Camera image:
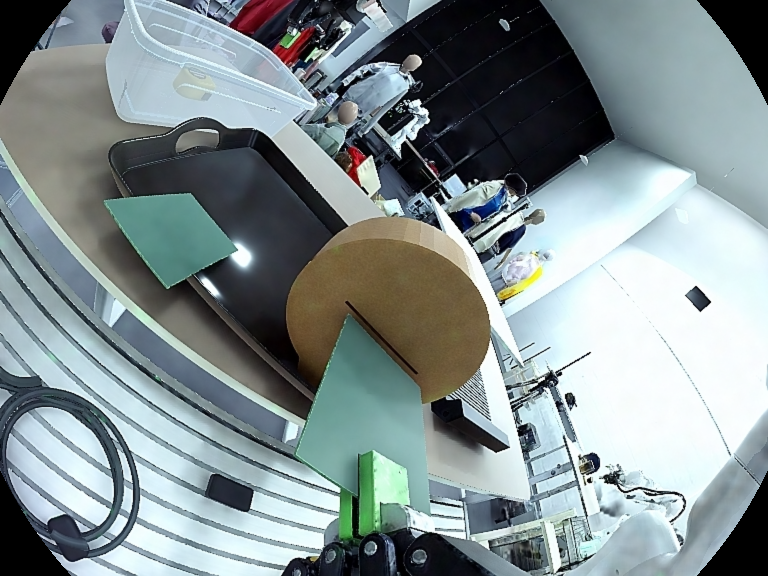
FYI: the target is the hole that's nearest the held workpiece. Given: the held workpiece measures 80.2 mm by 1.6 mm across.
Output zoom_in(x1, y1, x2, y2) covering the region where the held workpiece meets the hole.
zoom_in(250, 250, 550, 550)
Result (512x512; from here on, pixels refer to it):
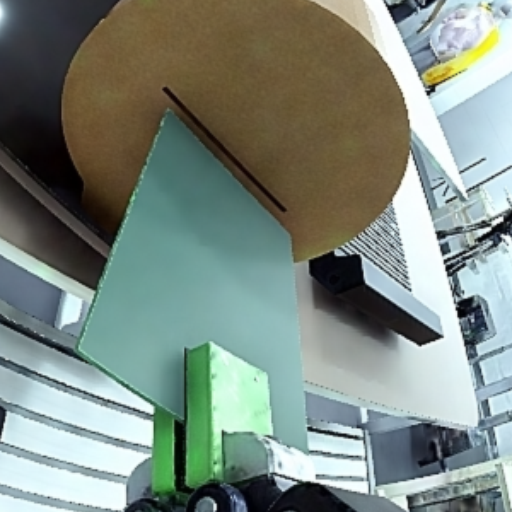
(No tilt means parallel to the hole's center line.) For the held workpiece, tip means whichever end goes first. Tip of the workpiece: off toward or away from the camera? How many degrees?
Away, 11°
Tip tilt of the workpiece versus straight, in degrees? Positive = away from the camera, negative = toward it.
+11°
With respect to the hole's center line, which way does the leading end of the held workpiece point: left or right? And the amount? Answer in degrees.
left, 4°
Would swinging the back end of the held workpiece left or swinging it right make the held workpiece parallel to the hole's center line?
left
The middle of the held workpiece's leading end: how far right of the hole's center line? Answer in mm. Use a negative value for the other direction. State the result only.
3.5
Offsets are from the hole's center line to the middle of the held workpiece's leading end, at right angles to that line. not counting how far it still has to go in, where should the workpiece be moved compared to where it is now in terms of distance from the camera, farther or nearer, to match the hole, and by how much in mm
nearer, 5.0 mm
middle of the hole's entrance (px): (228, 154)
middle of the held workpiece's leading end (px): (231, 177)
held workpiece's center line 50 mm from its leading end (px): (226, 253)
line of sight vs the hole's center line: 39°
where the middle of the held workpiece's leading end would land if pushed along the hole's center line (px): (234, 165)
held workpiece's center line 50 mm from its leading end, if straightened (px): (211, 269)
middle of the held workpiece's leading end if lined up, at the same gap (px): (225, 166)
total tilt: 11°
